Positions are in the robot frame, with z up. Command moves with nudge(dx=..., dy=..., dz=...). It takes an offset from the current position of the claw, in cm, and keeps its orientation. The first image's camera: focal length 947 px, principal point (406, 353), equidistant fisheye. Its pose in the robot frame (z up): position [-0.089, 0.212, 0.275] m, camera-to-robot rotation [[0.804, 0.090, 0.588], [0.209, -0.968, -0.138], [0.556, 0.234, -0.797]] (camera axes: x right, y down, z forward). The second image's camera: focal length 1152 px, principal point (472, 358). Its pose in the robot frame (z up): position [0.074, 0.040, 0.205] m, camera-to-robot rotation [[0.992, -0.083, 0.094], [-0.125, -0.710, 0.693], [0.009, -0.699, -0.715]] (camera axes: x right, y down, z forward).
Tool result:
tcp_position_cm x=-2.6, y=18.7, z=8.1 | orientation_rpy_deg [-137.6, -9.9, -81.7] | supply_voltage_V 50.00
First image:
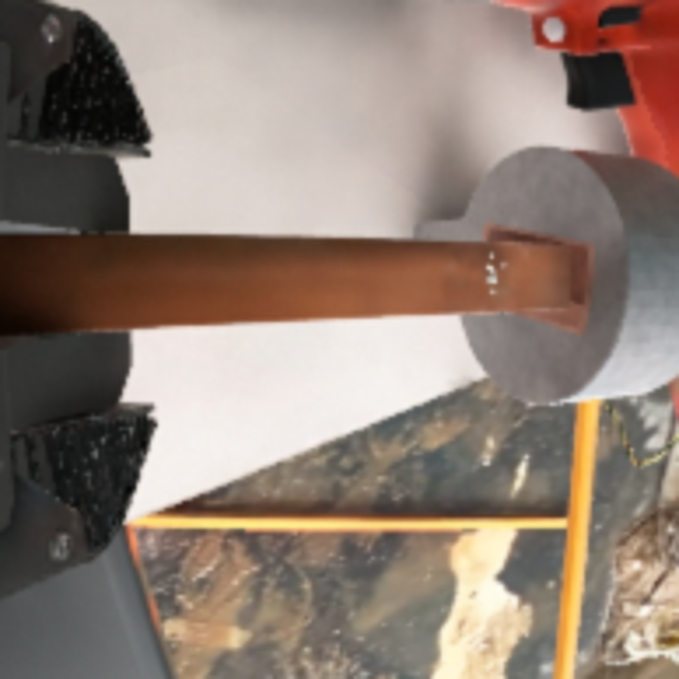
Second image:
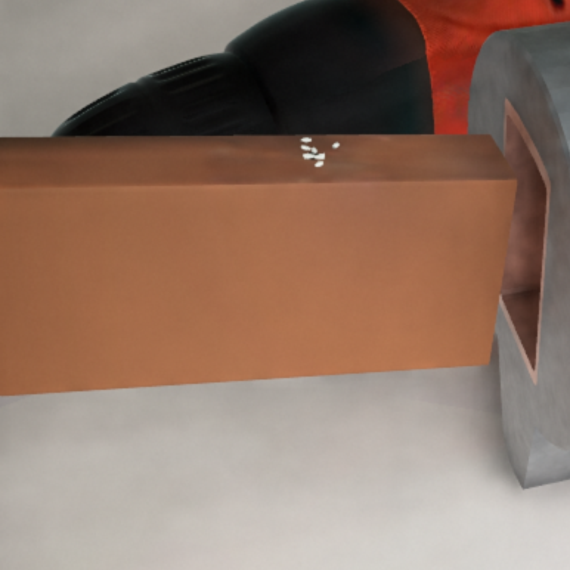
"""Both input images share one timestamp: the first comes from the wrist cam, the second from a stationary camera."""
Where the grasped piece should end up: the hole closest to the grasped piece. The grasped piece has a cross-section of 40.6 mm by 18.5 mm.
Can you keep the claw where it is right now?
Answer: nudge(dx=0.0, dy=0.0, dz=0.0)

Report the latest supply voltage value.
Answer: 50.00 V
